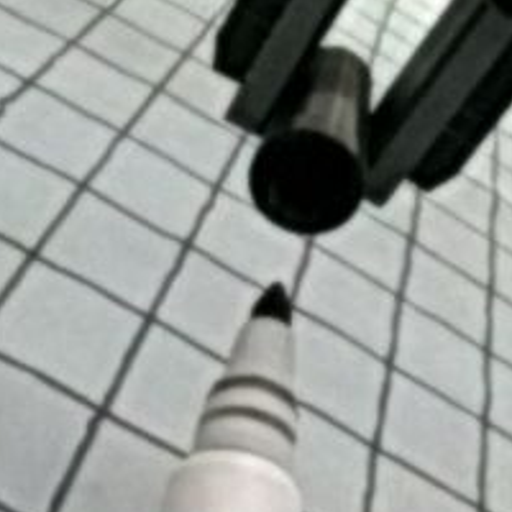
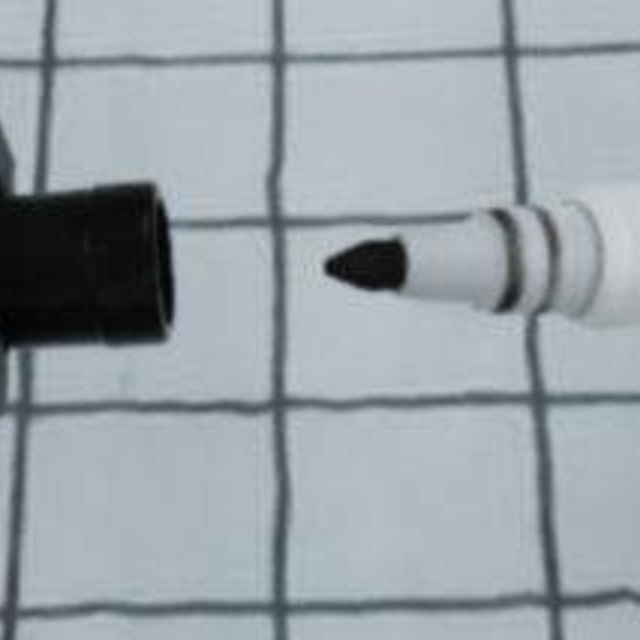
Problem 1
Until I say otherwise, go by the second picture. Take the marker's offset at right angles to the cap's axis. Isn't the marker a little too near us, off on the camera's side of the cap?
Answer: No
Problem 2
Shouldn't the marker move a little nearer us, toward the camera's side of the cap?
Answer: Yes
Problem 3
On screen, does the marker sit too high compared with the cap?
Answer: No
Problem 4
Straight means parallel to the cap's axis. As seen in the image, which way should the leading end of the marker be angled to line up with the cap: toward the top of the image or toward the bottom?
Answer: bottom
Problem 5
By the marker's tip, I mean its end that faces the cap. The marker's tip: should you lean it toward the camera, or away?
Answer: away
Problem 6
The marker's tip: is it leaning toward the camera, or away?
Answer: toward
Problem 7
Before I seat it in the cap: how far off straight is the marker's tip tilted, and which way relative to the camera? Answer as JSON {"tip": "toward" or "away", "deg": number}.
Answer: {"tip": "toward", "deg": 22}
